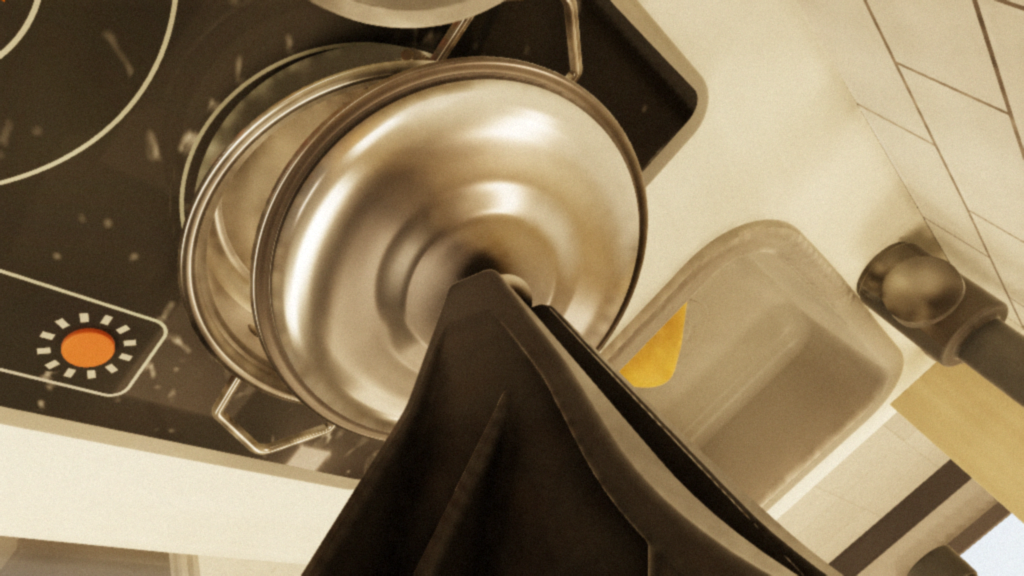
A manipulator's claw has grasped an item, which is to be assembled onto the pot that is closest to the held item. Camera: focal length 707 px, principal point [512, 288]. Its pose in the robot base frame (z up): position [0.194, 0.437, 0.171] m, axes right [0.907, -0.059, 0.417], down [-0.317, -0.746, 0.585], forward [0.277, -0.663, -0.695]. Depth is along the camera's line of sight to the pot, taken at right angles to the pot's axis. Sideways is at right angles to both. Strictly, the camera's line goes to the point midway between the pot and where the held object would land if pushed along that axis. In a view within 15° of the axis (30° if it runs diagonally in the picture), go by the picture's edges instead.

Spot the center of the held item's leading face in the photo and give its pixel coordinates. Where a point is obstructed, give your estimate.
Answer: [468, 270]

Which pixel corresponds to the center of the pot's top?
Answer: [401, 261]

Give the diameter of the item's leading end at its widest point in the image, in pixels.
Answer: 421 px

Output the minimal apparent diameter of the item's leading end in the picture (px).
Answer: 355 px

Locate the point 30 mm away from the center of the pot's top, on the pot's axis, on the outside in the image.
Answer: [444, 339]

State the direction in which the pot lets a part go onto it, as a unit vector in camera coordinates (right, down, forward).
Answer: [-0.42, -0.59, 0.70]

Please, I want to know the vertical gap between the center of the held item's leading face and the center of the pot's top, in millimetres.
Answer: 22 mm

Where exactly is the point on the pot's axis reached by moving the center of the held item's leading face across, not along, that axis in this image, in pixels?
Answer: [431, 316]

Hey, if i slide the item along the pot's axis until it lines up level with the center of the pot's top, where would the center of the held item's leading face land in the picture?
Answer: [434, 218]

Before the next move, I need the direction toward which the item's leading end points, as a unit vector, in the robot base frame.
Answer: [-0.01, -0.18, -0.98]

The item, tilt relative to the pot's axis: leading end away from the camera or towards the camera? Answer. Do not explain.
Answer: Away

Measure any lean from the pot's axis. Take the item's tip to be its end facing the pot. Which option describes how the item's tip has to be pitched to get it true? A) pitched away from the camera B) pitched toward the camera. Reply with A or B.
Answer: B

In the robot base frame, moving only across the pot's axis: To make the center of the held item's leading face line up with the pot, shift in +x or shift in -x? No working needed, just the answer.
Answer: -x

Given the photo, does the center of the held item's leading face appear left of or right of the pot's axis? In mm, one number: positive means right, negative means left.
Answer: 12

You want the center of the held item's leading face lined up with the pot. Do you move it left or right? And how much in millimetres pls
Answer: Left, 12 mm

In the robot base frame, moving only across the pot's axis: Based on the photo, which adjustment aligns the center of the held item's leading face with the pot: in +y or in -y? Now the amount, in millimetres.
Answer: -y, 9 mm

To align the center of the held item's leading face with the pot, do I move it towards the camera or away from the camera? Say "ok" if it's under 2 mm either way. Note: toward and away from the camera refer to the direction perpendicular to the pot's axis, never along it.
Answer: Away

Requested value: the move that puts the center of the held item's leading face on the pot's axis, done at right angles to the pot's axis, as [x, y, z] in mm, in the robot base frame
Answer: [-10.0, -9.3, 0.0]

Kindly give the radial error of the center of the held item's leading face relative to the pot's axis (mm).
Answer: 14 mm
